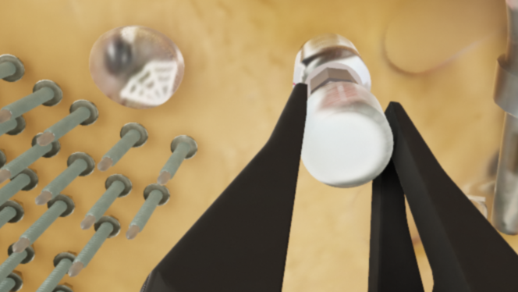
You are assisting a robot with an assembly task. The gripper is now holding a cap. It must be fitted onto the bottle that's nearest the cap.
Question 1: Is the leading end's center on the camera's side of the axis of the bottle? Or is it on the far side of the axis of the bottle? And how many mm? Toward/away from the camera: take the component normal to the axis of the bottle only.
2.8 mm to the camera's side

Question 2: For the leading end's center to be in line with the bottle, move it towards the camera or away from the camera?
Away
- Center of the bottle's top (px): (336, 104)
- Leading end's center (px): (341, 122)
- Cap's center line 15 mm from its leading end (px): (345, 140)
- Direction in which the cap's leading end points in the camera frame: [-0.08, -0.26, 0.96]
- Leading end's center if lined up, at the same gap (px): (341, 130)
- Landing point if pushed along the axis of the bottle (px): (335, 97)
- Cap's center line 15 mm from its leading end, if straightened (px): (345, 141)
